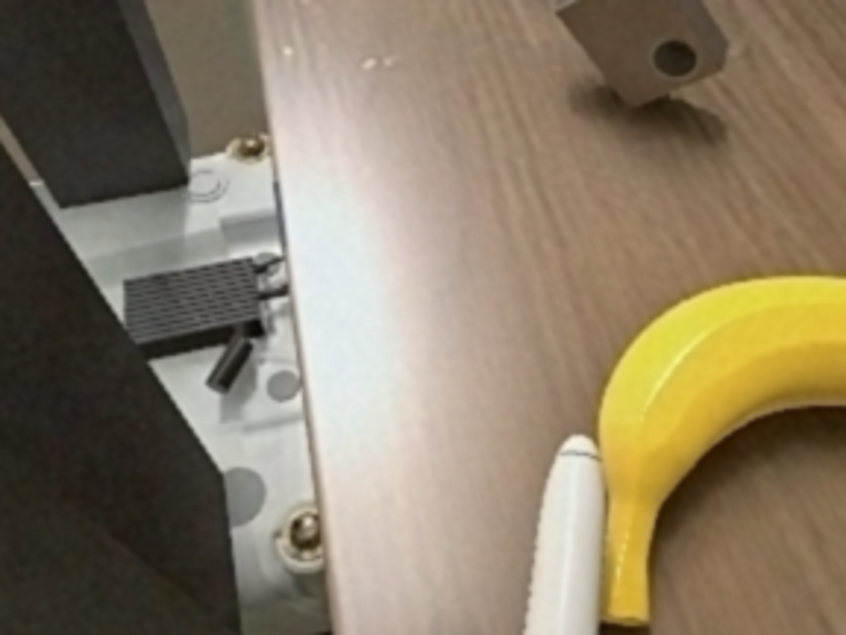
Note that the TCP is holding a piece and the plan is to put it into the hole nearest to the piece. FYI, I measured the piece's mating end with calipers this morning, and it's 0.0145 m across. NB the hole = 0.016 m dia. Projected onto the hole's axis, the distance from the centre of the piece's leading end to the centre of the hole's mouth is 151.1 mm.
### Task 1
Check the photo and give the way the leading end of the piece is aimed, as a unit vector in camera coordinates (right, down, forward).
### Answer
[0.14, -0.82, 0.55]
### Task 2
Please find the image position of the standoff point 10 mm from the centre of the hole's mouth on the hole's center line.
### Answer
x=669, y=76
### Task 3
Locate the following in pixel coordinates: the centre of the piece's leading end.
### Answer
x=581, y=435
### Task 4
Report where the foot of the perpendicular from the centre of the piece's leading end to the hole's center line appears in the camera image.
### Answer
x=565, y=430
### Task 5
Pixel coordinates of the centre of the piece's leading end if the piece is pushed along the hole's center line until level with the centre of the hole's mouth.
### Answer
x=685, y=62
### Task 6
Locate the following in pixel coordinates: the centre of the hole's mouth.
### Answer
x=674, y=59
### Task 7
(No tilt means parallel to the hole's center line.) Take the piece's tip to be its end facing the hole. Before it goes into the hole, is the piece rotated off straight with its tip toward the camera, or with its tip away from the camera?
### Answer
It's rotated with its tip toward the camera.
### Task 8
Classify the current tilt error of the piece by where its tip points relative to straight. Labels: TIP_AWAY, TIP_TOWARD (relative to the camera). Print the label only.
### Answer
TIP_TOWARD
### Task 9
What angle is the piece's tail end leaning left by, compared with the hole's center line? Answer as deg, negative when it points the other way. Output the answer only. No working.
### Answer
-10
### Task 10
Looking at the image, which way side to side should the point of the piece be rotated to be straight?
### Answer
Right
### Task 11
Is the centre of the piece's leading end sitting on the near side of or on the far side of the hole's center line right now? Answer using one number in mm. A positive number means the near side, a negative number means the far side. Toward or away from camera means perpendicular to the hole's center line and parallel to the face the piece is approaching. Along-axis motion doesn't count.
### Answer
0
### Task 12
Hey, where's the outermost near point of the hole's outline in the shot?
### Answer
x=679, y=41
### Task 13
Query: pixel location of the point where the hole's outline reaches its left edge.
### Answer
x=653, y=53
